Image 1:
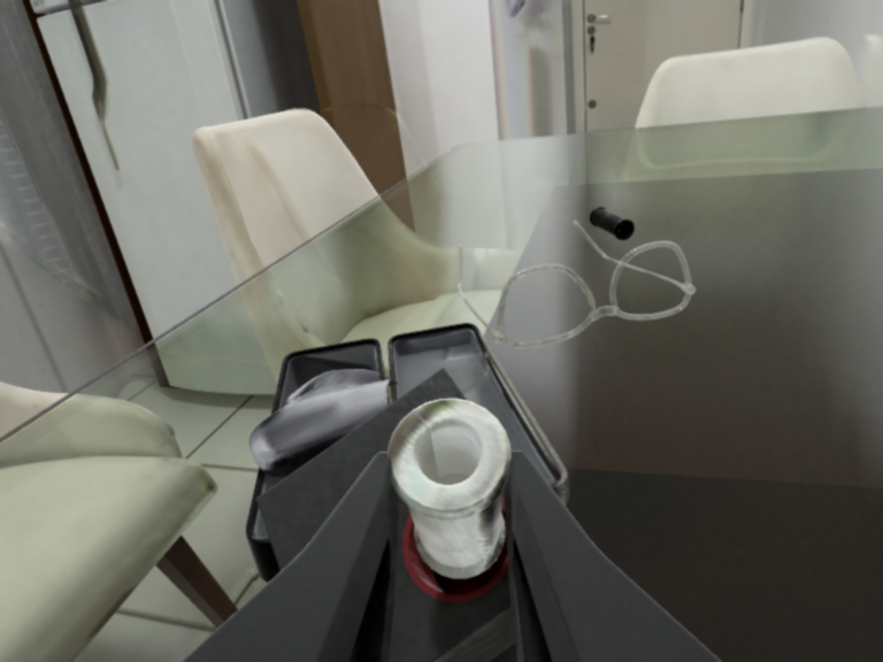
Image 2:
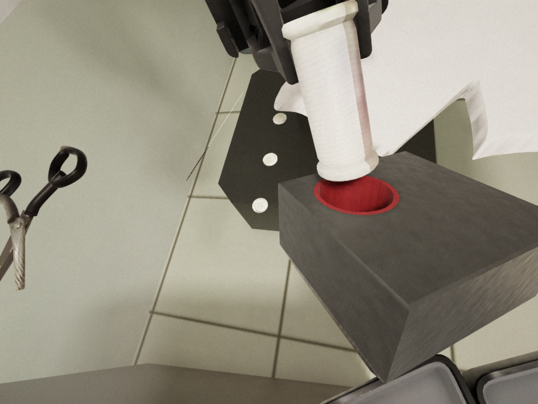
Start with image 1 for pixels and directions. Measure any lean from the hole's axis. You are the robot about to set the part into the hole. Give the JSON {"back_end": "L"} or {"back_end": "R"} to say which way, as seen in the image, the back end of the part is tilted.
{"back_end": "R"}
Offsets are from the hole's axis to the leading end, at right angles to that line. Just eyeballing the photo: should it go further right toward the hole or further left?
It should go further left.
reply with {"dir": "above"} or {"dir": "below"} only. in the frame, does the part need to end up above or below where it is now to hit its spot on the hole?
{"dir": "above"}
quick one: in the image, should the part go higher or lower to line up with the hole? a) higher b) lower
a
